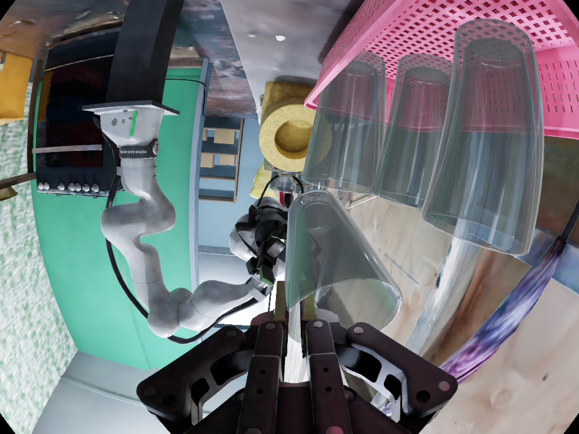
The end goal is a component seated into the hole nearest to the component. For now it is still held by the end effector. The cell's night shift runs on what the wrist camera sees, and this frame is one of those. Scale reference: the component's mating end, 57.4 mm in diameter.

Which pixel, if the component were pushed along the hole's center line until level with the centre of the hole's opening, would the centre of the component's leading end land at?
[299, 159]
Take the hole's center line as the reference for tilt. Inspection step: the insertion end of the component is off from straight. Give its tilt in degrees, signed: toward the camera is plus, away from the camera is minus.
-7°
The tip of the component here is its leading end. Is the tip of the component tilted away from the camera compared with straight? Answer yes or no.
yes
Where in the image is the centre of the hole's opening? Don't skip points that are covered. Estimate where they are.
[296, 139]
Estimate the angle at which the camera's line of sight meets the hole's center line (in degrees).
22
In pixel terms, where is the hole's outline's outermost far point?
[302, 158]
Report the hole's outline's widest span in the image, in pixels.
44
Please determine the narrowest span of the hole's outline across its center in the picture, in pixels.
40
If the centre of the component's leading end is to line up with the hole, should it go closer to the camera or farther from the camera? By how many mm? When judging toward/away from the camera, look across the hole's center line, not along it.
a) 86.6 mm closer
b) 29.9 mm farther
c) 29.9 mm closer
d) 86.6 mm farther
c
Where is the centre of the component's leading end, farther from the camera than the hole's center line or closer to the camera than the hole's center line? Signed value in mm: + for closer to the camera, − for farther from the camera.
-29.9
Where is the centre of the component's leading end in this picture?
[315, 213]
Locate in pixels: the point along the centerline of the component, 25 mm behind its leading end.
[319, 228]
